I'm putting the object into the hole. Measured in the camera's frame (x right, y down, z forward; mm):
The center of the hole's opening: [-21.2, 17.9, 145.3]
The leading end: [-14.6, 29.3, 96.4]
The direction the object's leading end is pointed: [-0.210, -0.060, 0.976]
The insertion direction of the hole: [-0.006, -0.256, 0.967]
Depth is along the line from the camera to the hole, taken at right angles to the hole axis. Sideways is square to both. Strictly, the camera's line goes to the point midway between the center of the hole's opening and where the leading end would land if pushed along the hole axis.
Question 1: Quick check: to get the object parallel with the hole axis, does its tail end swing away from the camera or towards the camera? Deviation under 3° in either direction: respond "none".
Away

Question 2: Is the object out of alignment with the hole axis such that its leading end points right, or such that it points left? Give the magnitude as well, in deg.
Left, 8°

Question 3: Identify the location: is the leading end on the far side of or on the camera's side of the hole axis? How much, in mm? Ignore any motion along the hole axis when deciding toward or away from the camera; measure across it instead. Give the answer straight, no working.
Camera's side, 3.4 mm

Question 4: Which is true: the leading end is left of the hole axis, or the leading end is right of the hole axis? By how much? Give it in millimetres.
Right, 5.5 mm
